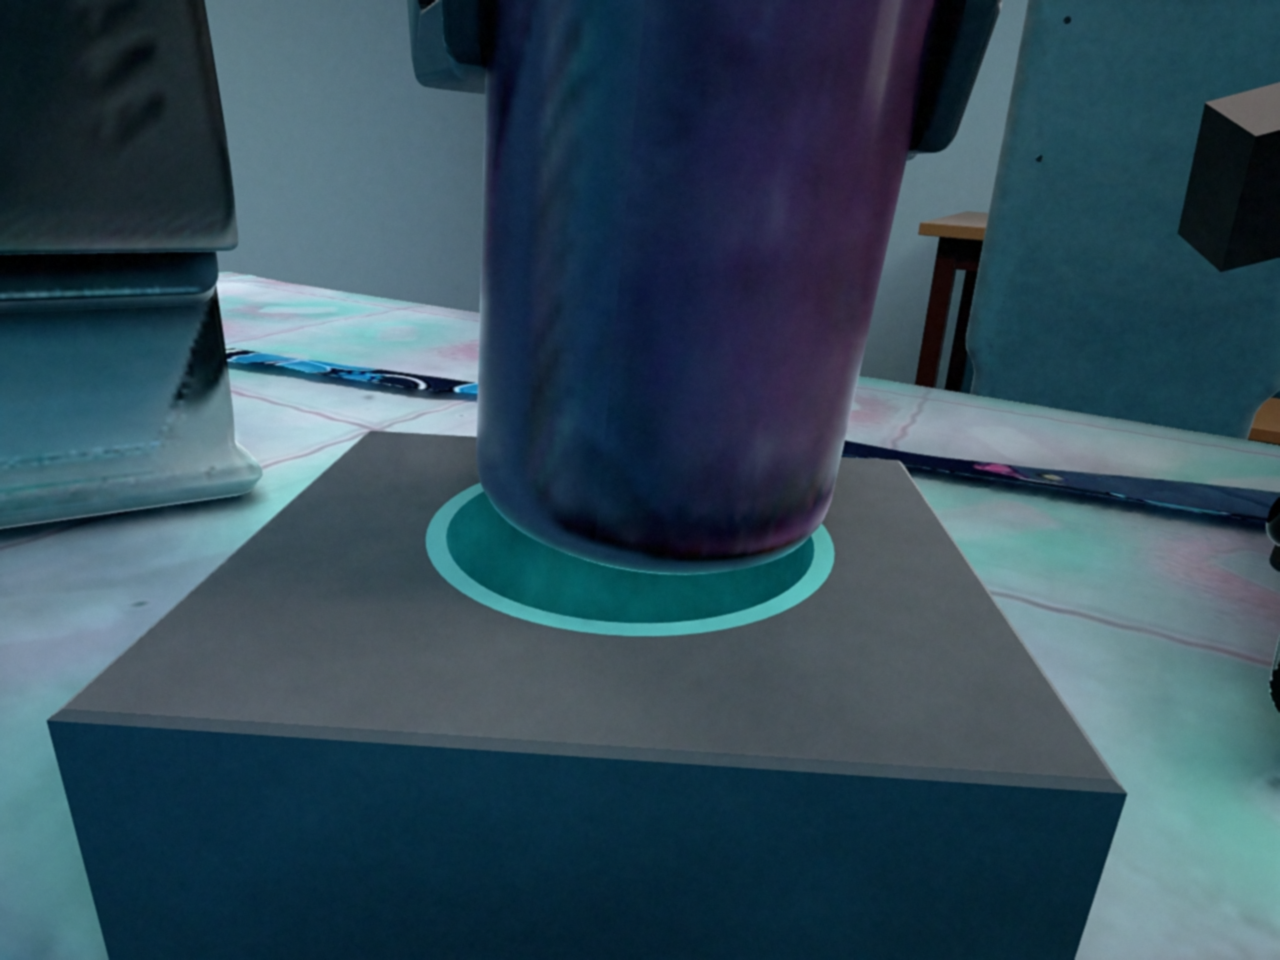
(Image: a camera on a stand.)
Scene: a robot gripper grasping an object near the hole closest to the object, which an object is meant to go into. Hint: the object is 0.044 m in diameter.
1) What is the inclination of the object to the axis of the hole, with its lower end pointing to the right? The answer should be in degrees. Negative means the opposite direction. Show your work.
Lower end at (650, 498)
50 mm back along its center line: (703, 63)
If it were straight, that would be at (672, 62)
The difference has a component of 30.7 px to the right
At about 9.58 px/mm, that's 30.7 / 9.58 = 3.2 mm
Its tail end leans asin(3.2 / 50) = 4° that way, so its lower end points to the left
So: -4
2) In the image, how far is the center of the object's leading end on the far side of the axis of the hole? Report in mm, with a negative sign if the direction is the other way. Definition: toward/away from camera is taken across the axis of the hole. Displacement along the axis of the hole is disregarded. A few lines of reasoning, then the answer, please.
Lower end at (650, 498), hole at (631, 528)
Gap along the axis ≈ 3.4 mm
Pushed straight in, it lands at (649, 522)
Its miss has a component of 7.2 px further from the camera
Scale that way ≈ 3.26 px/mm
Offset = 7.2 / 3.26 = 2.2 mm
So: 2.2
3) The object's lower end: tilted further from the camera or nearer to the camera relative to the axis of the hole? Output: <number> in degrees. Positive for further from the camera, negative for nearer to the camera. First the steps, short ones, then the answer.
If it were straight, the object would be seen about 67° from end-on
It's seen about 64° from end-on
Its tail end leans 67 - 64 = 3° nearer to the camera, so its lower end points further from the camera
So: 3
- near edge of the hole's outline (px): (624, 623)
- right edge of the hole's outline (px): (811, 536)
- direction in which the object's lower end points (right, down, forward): [-0.10, 0.90, 0.42]
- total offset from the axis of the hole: 3.1 mm
